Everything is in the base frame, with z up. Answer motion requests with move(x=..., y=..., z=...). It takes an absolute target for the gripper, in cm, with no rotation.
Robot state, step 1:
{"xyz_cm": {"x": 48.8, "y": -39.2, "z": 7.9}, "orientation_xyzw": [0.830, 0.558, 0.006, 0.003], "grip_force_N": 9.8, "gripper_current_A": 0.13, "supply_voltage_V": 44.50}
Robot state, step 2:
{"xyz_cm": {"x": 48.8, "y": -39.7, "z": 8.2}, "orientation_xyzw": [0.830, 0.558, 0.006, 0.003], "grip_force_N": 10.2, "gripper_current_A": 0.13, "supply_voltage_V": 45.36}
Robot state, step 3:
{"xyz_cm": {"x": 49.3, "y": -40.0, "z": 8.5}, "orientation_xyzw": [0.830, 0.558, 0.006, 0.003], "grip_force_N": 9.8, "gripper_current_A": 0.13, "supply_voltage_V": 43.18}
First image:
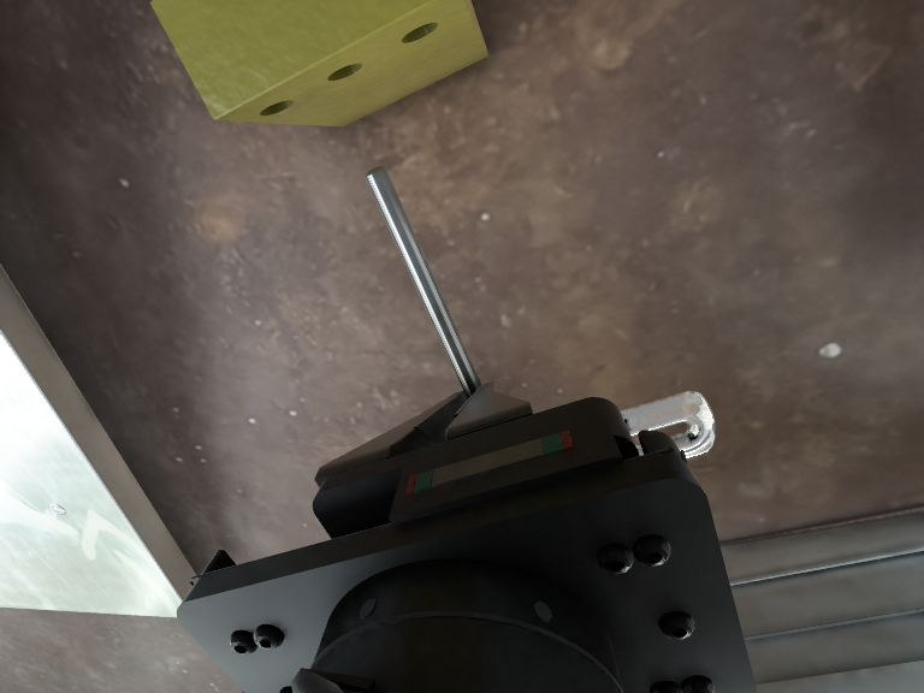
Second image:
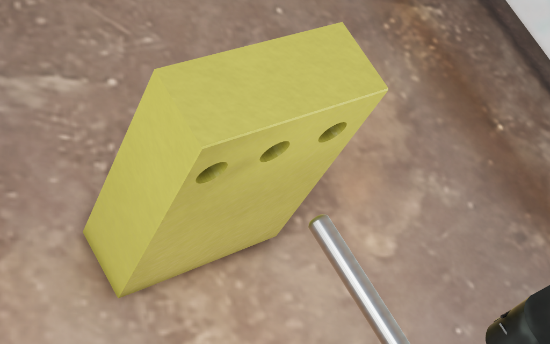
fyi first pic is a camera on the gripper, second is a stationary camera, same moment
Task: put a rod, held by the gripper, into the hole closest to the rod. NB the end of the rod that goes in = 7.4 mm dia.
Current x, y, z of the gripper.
{"x": 49.3, "y": -40.0, "z": 8.5}

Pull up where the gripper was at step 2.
{"x": 48.8, "y": -39.7, "z": 8.2}
